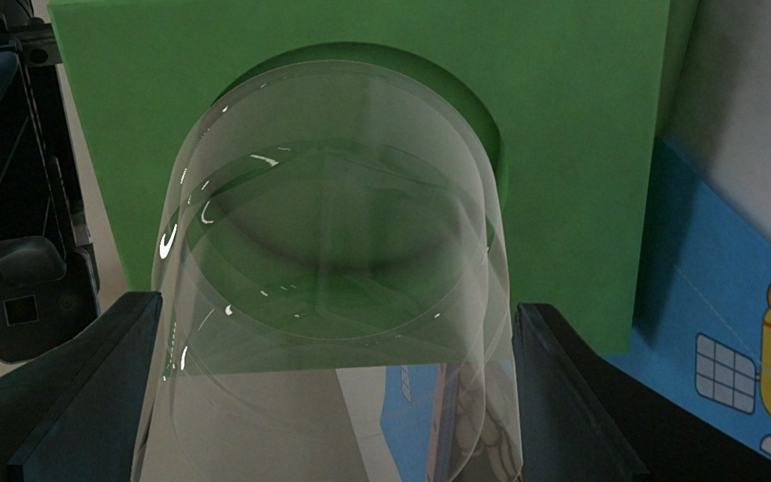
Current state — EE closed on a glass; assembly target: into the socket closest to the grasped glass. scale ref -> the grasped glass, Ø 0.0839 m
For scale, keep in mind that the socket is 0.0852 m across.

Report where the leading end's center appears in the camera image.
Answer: [332, 214]

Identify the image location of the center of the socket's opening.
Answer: [347, 188]

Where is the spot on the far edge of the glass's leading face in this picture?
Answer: [329, 346]

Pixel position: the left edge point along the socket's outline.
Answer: [188, 183]

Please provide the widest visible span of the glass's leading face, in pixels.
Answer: 326 px

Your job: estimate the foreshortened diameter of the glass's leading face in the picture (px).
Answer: 286 px

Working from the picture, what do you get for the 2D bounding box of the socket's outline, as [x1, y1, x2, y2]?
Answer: [188, 42, 508, 307]

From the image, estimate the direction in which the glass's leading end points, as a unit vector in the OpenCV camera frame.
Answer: [0.02, -0.45, 0.89]

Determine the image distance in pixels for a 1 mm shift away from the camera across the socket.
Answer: 3.1

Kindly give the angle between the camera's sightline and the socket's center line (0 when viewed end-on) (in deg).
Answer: 34°

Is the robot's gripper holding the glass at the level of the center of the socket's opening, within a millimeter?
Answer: No

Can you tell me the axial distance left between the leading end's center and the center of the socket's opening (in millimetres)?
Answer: 11.2 mm

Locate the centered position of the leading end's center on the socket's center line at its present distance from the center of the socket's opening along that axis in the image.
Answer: [346, 212]

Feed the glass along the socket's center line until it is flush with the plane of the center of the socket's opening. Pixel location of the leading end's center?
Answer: [333, 189]

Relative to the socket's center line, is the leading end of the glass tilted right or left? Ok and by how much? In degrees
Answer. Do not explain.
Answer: 0°

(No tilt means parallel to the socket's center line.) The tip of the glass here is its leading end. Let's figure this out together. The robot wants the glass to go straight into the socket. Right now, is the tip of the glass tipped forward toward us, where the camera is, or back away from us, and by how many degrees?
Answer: Back away from us, 7 degrees.

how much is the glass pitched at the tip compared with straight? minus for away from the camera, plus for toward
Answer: -7°
